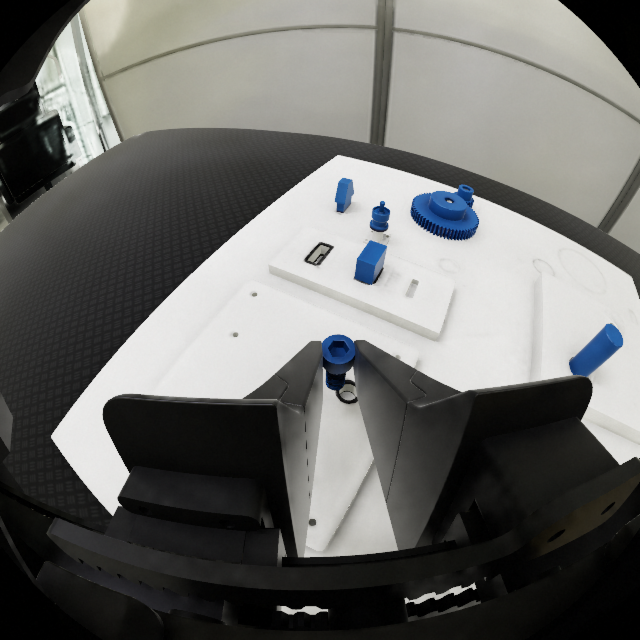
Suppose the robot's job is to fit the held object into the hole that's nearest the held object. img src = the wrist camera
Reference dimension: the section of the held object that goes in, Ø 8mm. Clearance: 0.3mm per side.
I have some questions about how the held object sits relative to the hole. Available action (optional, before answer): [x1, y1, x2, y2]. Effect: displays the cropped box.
[280, 340, 380, 440]
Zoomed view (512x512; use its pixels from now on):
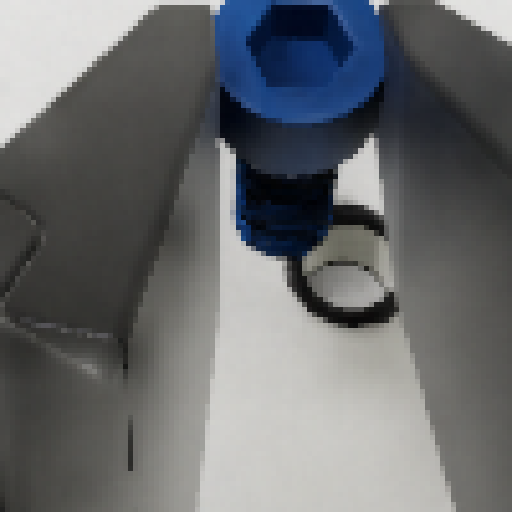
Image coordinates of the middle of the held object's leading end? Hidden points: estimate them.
(281,218)
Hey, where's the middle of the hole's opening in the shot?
(351,265)
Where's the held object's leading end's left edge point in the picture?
(233,210)
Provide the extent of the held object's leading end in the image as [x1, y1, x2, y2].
[232, 175, 330, 262]
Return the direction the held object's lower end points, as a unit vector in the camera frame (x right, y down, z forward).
[0.00, 0.60, 0.80]
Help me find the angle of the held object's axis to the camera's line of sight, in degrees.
25
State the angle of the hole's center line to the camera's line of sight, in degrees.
25
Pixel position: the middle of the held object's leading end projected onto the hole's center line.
(366,193)
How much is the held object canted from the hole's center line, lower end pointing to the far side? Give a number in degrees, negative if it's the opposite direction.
0
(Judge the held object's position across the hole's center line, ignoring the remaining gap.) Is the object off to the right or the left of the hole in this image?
The left
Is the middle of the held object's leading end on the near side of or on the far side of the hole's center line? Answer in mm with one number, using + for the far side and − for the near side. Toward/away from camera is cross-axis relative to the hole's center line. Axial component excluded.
-4
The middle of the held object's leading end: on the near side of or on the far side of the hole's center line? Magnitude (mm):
4 mm to the near side
